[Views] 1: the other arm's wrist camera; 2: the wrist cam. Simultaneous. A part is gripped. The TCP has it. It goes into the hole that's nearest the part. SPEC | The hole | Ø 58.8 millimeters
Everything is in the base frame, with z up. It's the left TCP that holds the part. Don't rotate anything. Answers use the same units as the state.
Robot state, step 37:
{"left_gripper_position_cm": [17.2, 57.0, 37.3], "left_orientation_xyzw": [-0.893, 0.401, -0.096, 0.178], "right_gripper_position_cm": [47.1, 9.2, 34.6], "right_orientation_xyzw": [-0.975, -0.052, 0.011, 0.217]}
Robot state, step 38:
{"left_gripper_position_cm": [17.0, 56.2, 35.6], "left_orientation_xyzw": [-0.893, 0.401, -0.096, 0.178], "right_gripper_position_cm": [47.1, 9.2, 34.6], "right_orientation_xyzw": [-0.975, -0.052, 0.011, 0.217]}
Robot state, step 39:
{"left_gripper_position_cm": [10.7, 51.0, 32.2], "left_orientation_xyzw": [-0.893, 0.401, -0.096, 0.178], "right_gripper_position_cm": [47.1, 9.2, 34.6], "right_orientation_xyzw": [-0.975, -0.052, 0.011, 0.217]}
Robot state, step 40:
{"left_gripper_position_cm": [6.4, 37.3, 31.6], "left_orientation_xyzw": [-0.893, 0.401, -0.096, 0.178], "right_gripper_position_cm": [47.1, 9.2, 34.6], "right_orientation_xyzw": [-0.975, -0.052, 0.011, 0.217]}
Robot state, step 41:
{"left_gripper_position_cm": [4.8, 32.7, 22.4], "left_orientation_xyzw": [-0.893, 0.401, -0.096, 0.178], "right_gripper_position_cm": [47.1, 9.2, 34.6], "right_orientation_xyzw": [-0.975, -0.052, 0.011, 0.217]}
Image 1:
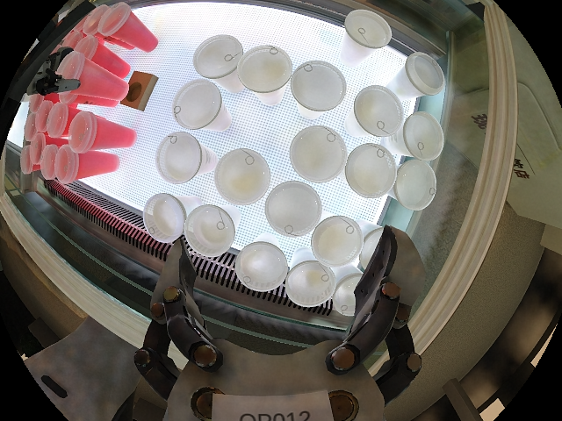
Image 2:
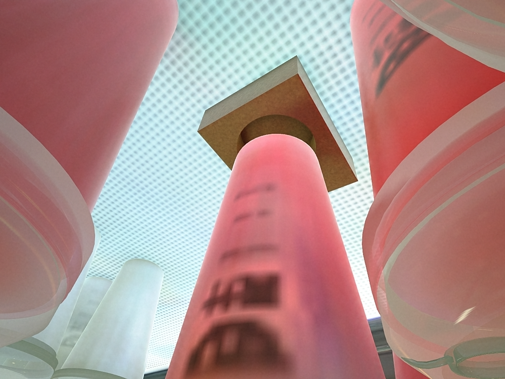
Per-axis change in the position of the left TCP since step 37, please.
[-12.4, -24.3, -14.9]
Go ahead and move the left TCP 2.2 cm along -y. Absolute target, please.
[4.8, 30.5, 22.4]
